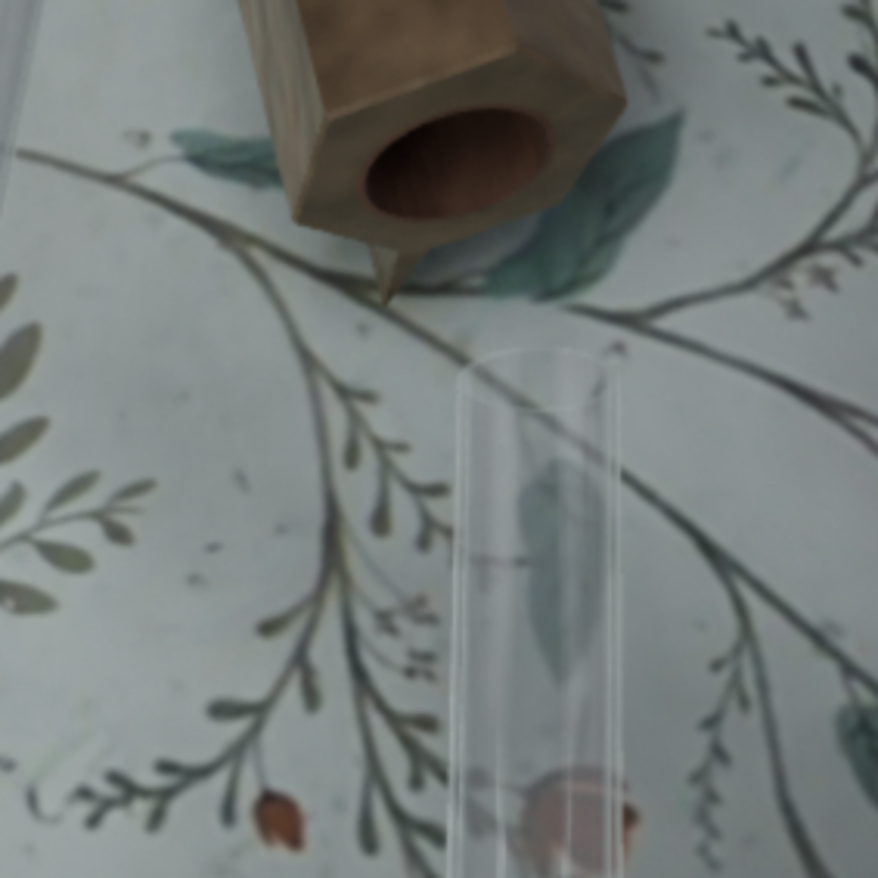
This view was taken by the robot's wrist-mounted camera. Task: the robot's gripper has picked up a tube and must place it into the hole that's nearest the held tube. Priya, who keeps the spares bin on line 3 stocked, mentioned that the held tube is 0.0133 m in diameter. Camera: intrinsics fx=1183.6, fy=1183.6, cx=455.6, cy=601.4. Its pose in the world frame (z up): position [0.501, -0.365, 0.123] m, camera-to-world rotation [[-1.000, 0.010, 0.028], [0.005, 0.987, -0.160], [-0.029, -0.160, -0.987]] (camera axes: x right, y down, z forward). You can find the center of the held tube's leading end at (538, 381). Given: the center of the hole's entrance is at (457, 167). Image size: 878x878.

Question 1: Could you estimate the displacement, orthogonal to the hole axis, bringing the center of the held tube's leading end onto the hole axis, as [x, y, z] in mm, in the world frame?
[1.5, 0.4, -3.1]
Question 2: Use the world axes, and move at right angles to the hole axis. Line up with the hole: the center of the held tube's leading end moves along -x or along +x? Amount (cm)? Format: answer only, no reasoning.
+x, 0.15 cm
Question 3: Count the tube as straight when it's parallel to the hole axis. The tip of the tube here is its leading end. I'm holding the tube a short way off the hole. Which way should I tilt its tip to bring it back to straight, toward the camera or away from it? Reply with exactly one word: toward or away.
toward
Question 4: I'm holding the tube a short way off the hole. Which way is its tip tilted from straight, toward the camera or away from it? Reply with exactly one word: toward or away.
away
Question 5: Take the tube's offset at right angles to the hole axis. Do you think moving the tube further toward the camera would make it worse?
Yes
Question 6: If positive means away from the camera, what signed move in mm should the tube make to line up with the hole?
+2.9 mm
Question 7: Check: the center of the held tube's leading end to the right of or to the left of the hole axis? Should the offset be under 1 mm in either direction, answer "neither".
Right
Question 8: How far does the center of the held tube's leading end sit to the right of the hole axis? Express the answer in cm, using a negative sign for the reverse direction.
0.19
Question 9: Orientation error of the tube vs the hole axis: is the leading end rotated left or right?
Right
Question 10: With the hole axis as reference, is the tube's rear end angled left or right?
Left
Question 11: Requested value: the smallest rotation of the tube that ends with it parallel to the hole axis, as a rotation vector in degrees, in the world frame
[-4, -1, 15]
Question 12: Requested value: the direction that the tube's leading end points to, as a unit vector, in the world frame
[-0.03, -1.00, -0.06]
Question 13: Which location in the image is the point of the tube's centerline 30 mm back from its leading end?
(535, 743)
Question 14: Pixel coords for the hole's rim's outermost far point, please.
(469, 210)
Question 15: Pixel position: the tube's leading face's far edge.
(544, 411)
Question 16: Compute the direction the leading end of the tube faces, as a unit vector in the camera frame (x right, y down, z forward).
[0.02, -0.97, 0.22]
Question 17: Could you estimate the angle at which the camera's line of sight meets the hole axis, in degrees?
61 degrees
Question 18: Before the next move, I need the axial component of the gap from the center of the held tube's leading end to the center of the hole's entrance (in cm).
2.20 cm
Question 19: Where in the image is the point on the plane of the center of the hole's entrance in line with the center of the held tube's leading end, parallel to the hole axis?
(473, 144)
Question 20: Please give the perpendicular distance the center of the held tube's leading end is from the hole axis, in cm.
0.35 cm
